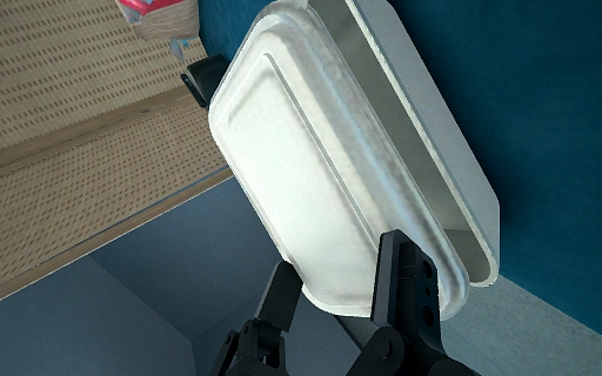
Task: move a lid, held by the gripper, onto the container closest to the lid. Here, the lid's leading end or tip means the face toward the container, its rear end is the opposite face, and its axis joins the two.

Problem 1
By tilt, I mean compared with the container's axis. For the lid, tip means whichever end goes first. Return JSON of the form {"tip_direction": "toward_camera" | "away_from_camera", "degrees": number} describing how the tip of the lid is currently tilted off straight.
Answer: {"tip_direction": "away_from_camera", "degrees": 27}
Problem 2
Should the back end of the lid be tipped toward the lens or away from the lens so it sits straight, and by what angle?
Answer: Away from the lens, 27°
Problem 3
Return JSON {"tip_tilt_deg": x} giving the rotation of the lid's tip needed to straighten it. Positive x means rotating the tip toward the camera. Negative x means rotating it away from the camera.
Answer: {"tip_tilt_deg": 27}
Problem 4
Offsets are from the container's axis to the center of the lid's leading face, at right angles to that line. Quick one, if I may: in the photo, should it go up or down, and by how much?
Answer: Up, 3 mm
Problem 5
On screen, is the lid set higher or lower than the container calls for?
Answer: lower
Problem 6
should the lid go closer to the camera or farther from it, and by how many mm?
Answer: closer to the camera, 12 mm
